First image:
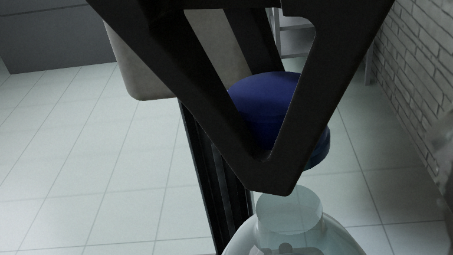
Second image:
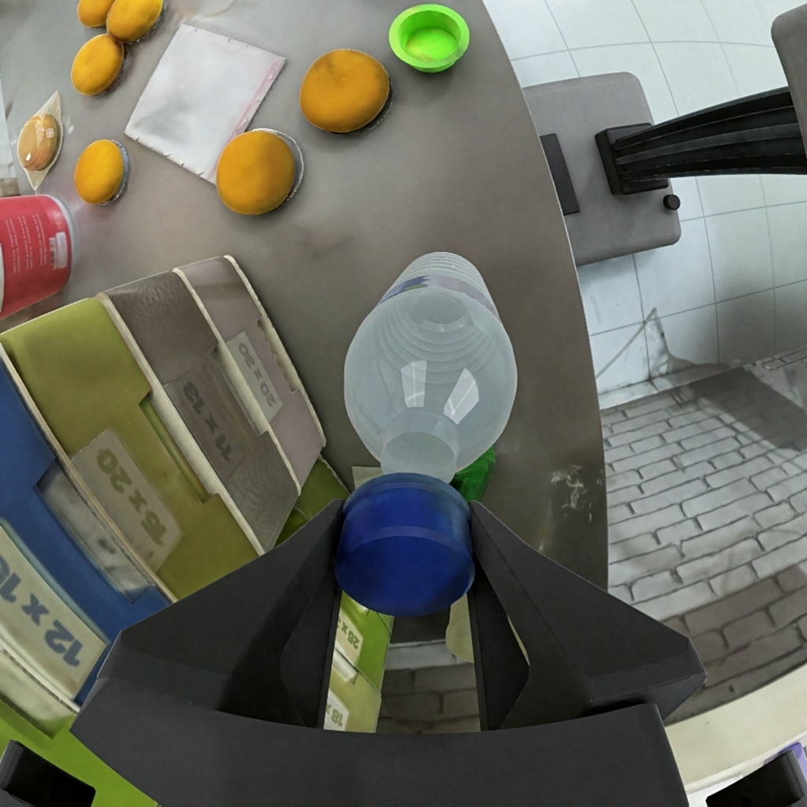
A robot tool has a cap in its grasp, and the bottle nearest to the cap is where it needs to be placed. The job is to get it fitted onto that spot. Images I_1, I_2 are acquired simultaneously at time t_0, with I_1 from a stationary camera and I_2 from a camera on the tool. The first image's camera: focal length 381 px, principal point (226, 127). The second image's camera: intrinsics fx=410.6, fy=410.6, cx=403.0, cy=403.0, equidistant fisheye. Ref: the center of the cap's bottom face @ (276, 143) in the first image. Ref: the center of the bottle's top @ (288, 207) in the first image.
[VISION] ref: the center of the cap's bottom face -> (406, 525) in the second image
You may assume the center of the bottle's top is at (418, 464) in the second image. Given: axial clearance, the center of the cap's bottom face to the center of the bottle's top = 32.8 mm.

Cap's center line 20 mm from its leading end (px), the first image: (273, 91)
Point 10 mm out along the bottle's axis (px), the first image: (287, 189)
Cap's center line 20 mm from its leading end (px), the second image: (404, 581)
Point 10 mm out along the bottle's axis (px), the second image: (415, 482)
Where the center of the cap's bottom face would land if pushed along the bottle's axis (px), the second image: (416, 458)
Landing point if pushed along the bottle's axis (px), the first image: (281, 207)
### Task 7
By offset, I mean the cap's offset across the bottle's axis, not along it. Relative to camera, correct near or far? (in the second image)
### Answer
Far
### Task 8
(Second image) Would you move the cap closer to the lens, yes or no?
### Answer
No
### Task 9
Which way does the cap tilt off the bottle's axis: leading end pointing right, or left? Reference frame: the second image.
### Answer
Left
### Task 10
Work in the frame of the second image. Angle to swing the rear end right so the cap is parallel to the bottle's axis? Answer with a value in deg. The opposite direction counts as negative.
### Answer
-5
